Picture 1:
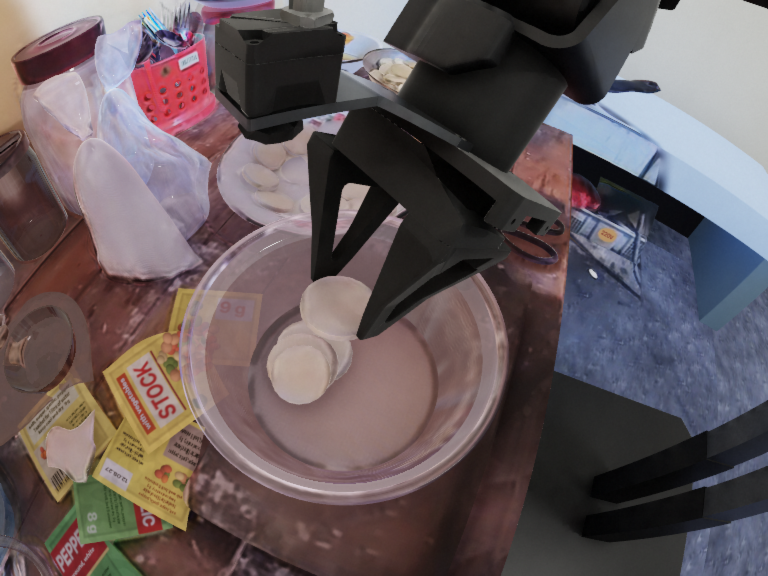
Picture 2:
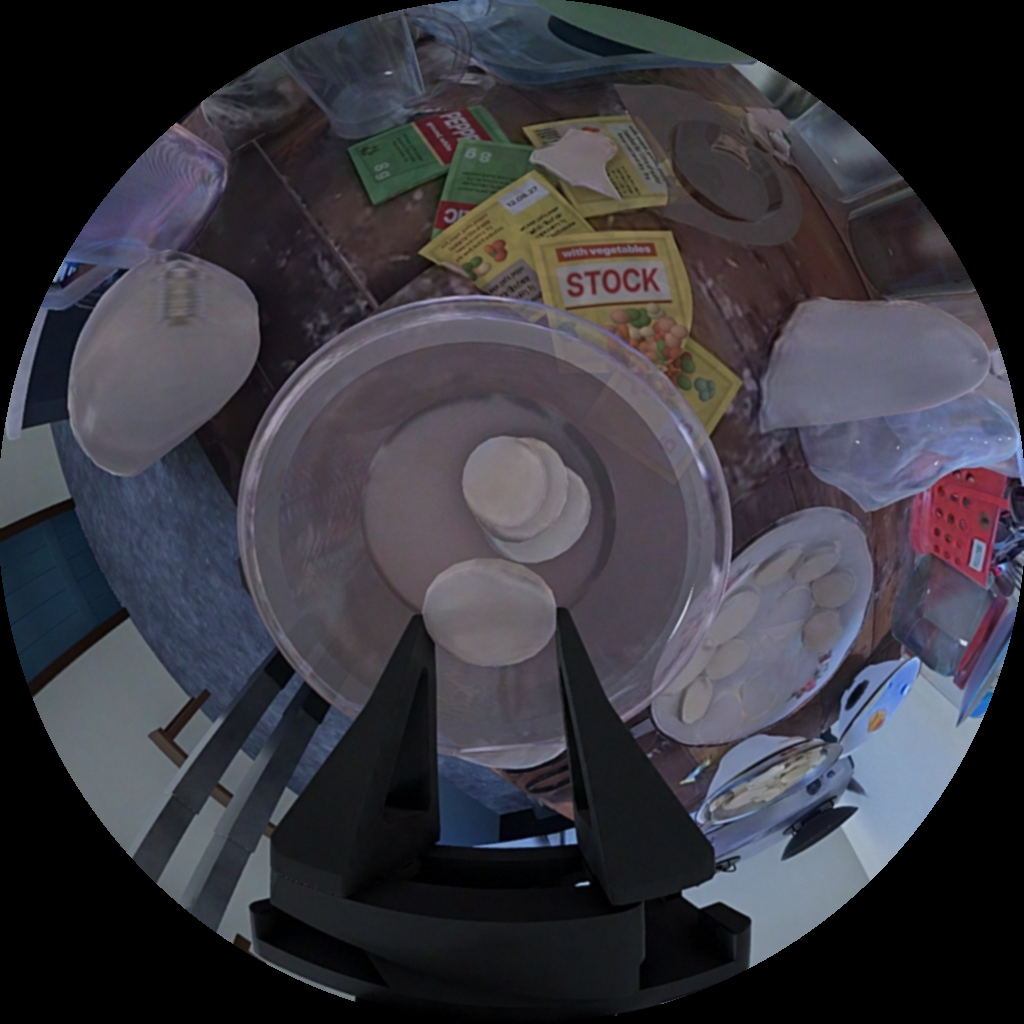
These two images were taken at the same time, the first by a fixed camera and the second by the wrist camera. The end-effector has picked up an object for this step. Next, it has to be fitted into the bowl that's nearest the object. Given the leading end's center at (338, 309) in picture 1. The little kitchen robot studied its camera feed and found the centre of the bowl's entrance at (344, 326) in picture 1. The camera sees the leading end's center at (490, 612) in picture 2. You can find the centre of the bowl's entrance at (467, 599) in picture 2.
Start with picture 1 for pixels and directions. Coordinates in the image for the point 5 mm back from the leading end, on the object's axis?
(340, 303)
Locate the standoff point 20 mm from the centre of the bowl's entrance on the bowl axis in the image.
(344, 306)
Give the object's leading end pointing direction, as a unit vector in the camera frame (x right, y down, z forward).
[-0.23, 0.65, 0.73]
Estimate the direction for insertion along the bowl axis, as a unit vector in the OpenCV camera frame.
[-0.10, 0.58, 0.81]
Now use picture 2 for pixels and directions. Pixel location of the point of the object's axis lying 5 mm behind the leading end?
(489, 624)
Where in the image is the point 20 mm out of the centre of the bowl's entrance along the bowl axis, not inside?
(458, 638)
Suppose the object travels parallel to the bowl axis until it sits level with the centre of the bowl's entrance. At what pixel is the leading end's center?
(491, 603)
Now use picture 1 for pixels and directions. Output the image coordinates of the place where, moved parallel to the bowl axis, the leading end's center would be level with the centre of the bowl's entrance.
(338, 315)
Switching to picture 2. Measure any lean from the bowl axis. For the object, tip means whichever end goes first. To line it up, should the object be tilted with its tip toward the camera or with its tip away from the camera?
Tilt it 9.1° with its tip away from the camera.
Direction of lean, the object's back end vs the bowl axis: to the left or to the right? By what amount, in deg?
Right, 2.6 deg
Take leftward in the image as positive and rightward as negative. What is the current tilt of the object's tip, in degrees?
2.6°
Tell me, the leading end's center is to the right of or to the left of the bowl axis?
Right
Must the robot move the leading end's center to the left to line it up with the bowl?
Yes
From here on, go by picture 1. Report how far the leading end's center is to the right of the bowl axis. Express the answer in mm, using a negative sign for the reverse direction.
-3.0
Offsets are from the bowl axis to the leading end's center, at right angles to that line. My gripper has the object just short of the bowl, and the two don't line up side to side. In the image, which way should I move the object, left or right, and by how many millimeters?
Right, 3.0 mm
